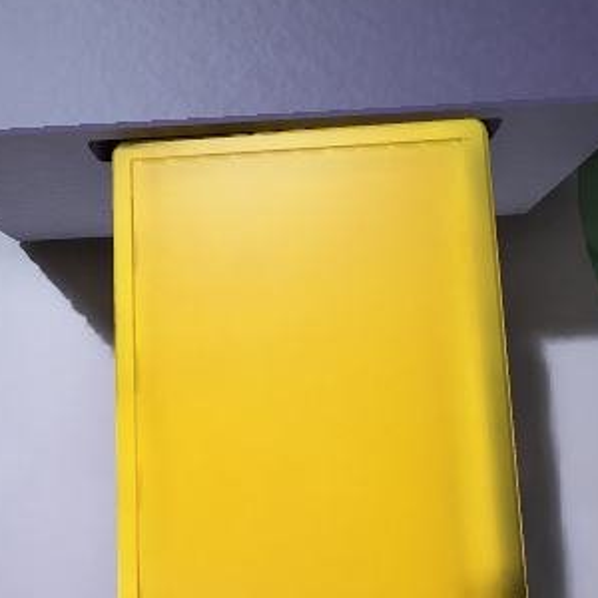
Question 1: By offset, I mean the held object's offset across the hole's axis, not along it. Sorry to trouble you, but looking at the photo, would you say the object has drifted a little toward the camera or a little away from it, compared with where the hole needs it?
toward

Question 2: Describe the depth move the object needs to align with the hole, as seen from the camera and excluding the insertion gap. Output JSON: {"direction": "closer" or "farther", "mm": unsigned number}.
{"direction": "farther", "mm": 5.1}
